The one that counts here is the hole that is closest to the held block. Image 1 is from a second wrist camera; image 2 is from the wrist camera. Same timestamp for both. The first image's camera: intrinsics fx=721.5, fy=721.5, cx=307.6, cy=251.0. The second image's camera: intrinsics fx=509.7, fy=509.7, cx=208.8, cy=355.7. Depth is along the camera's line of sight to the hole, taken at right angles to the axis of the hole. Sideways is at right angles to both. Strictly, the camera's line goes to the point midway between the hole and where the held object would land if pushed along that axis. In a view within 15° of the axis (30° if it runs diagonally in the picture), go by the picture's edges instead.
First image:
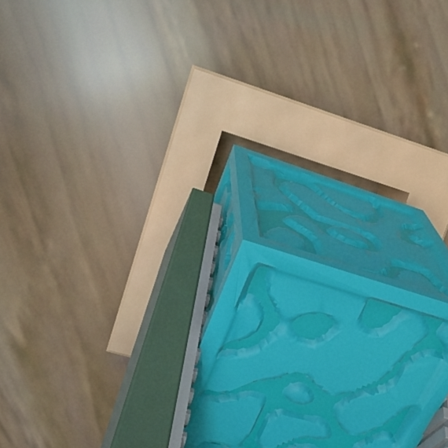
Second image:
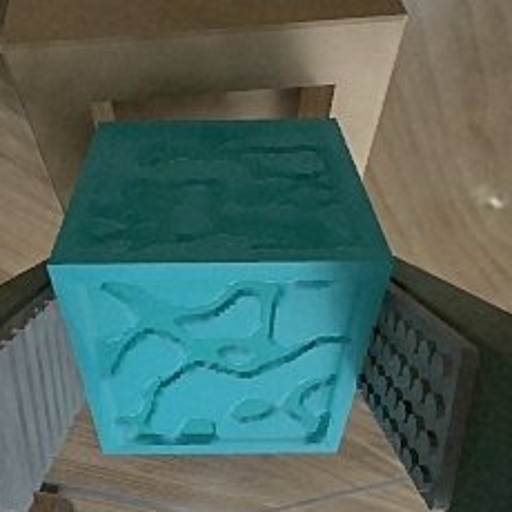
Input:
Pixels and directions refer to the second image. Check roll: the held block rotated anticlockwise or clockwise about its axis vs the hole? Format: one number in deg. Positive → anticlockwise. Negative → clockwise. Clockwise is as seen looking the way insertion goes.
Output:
-2
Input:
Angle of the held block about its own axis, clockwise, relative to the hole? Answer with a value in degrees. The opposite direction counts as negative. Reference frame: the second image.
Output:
+2
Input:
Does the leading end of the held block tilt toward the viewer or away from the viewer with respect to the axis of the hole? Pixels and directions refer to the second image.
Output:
Away
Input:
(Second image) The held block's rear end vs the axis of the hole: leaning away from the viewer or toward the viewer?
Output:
Toward
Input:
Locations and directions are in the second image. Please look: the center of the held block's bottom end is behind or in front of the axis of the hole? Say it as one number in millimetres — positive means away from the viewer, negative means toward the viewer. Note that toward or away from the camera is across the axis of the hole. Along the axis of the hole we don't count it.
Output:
0
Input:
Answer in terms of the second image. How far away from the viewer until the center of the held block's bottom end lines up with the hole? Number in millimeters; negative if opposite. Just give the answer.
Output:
0
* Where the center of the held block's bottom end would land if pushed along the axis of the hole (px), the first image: (288,255)
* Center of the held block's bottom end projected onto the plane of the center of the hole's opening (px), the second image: (214,191)
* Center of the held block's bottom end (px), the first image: (293,265)
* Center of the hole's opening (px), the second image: (215,190)
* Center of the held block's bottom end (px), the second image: (217,223)
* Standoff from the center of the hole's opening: 11 mm
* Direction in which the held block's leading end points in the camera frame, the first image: [-0.12, -0.45, 0.88]
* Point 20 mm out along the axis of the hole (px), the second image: (221,249)
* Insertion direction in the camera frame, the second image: [-0.07, -0.87, 0.50]
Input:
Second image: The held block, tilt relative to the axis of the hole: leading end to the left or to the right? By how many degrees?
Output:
Right, 3 deg
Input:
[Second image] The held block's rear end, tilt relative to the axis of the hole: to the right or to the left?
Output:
Left
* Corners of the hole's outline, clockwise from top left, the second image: (88,102), (335,84), (304,251), (130,264)
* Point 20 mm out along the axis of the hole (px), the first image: (296,275)
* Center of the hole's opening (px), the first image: (286,256)
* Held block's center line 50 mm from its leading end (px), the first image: (320,388)
